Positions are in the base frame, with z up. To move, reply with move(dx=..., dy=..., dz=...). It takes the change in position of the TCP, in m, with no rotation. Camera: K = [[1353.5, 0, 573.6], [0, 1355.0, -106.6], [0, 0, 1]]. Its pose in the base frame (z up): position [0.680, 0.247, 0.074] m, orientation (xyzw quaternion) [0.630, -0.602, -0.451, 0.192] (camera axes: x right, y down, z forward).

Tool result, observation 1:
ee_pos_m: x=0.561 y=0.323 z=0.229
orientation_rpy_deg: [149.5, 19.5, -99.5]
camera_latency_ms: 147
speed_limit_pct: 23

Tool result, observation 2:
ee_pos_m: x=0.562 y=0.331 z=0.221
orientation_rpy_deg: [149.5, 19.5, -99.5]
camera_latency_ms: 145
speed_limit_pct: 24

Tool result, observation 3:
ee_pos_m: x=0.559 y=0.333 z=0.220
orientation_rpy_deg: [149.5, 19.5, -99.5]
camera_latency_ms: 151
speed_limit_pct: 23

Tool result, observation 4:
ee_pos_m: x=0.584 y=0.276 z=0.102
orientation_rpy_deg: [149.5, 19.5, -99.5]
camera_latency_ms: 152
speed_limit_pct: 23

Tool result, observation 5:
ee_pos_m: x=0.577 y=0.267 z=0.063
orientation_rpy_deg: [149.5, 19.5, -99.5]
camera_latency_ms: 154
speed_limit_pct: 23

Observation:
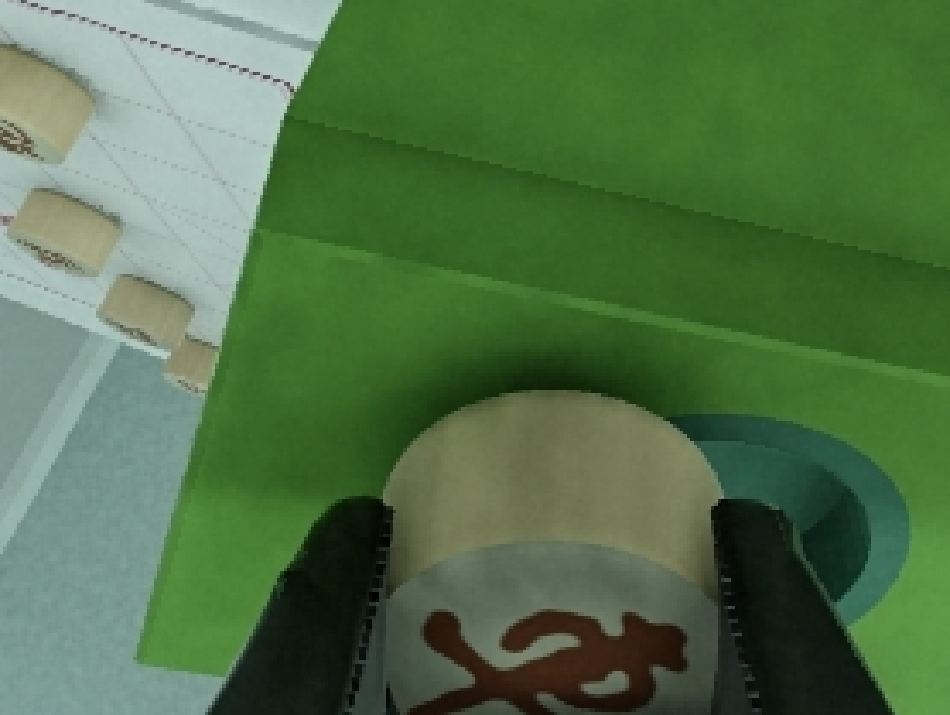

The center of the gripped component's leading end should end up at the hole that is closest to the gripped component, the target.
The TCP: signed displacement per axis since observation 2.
x=0.015 y=-0.064 z=-0.158
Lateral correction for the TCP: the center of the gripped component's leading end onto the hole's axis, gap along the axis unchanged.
move(dx=-0.013, dy=-0.011, dz=0.001)
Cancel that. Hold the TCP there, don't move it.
move(dx=0.000, dy=0.000, dz=0.000)
